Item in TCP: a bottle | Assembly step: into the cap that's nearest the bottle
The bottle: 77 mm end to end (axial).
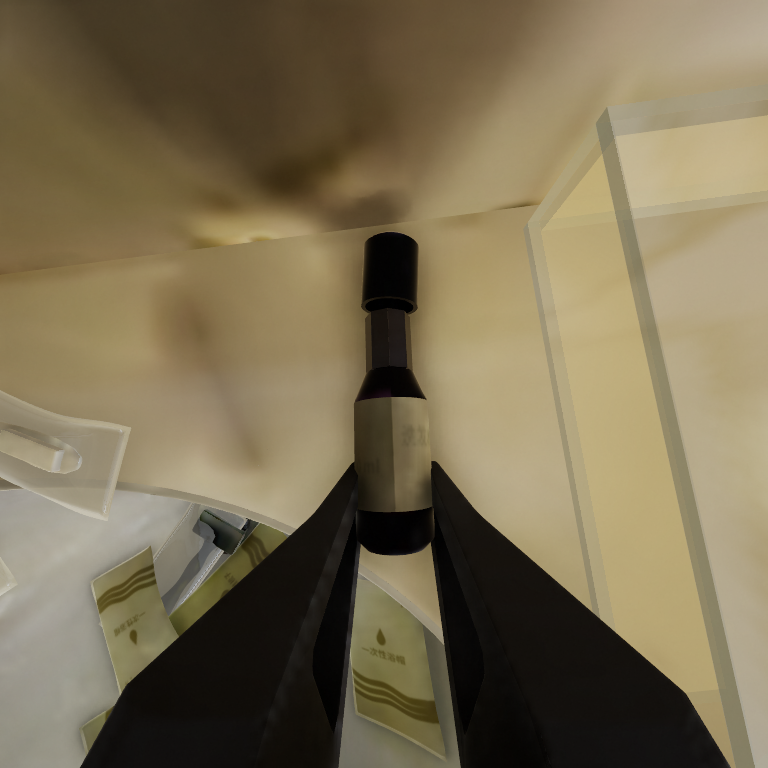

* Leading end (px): [387, 318]
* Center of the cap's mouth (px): [389, 307]
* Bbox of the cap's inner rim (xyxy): [365, 298, 413, 315]
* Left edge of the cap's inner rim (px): [365, 306]
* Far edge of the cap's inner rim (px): [388, 315]
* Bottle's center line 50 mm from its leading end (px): [392, 456]
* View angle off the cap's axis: 70 degrees
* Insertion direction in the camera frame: [0.03, -0.99, 0.11]
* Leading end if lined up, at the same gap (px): [388, 318]
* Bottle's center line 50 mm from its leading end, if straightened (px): [383, 455]
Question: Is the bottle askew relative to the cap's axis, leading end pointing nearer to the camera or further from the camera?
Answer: Further
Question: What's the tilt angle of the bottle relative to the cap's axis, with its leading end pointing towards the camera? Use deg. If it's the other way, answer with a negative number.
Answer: -6
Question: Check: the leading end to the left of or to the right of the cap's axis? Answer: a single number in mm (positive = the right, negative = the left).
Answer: -0.6
